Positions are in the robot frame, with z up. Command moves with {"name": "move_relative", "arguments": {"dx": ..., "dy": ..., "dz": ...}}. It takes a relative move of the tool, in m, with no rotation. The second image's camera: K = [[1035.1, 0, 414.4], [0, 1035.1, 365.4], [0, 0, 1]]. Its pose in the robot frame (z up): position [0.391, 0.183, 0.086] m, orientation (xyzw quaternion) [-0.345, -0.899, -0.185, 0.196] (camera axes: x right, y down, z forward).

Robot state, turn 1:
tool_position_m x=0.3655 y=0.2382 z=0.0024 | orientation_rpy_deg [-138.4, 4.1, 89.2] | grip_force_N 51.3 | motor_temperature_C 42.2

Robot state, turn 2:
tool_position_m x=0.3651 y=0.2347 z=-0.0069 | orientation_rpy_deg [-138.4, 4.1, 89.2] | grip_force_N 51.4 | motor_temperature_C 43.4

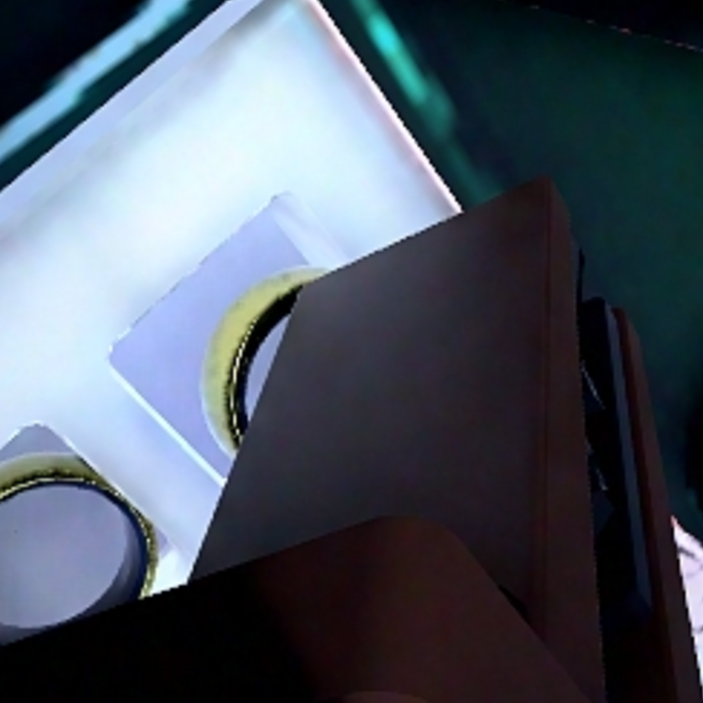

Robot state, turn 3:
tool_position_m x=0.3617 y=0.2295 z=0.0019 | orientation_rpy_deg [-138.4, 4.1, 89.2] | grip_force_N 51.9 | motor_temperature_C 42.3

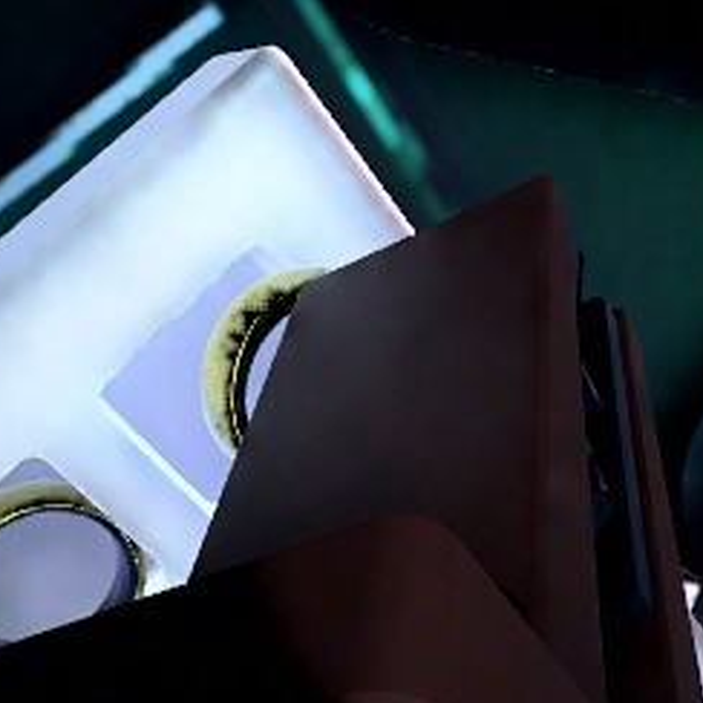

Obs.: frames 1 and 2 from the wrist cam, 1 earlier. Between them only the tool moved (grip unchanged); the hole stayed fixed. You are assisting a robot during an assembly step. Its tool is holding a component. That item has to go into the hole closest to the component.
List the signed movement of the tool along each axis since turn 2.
x=-0.0034 y=-0.0052 z=0.0088
